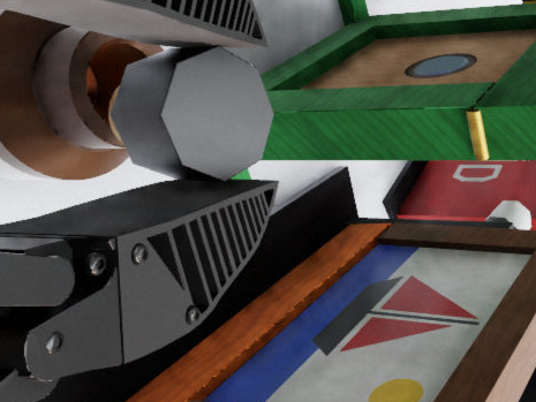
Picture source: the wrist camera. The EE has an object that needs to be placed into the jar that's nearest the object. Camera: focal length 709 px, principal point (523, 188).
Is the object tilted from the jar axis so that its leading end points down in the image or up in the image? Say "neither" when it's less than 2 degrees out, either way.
neither
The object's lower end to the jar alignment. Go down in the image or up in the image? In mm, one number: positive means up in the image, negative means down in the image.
7.8
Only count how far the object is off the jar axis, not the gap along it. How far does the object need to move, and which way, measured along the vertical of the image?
7.8 mm toward the top
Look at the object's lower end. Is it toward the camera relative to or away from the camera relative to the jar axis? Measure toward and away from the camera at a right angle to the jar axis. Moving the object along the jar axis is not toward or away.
Toward
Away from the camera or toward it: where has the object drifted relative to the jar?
Toward it
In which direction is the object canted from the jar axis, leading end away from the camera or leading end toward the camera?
Away
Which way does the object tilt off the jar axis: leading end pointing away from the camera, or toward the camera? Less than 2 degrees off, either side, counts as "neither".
Away
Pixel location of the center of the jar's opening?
(127, 85)
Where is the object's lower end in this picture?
(144, 115)
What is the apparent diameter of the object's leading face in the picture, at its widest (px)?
80 px
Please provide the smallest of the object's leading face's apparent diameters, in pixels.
72 px
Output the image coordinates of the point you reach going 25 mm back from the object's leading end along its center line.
(211, 114)
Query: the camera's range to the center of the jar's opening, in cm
22.3 cm
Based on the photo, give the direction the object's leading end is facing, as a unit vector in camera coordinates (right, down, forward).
[-0.89, -0.04, 0.46]
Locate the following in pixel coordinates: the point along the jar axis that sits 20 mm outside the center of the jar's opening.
(185, 83)
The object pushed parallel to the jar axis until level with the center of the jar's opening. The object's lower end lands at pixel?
(103, 116)
